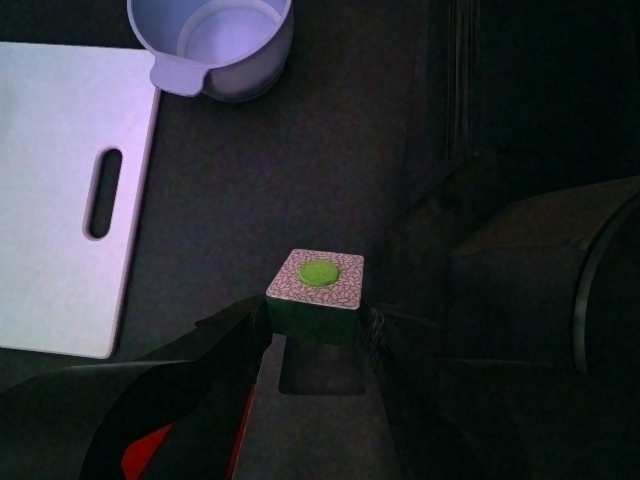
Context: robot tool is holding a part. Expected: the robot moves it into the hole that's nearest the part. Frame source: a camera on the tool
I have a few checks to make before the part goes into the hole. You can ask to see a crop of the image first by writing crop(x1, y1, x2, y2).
crop(210, 220, 440, 450)
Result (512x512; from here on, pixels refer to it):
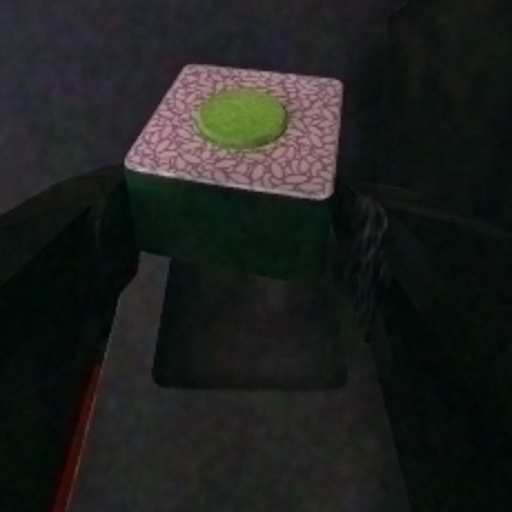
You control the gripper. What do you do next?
Roll the part 11° counterclockwise, as seen from its rear end. Move the part 3.3 mm closer to the camera. Then slide it straight in.
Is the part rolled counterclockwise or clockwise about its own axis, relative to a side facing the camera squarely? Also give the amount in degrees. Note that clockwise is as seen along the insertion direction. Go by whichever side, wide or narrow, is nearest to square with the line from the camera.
Clockwise, 12°
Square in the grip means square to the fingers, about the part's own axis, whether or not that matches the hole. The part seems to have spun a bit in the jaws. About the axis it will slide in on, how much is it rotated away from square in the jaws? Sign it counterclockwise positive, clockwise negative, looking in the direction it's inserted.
-12°
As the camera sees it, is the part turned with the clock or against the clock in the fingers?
with
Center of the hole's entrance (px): (250, 294)
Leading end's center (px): (245, 197)
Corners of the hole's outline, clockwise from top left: (176, 225), (325, 224), (351, 391), (148, 390)
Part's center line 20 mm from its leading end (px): (245, 123)
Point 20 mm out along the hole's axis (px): (248, 237)
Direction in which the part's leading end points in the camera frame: [0.01, 0.89, 0.47]
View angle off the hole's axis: 34°
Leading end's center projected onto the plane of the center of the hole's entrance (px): (247, 282)
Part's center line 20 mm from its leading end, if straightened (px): (244, 124)
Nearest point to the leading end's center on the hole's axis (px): (248, 208)
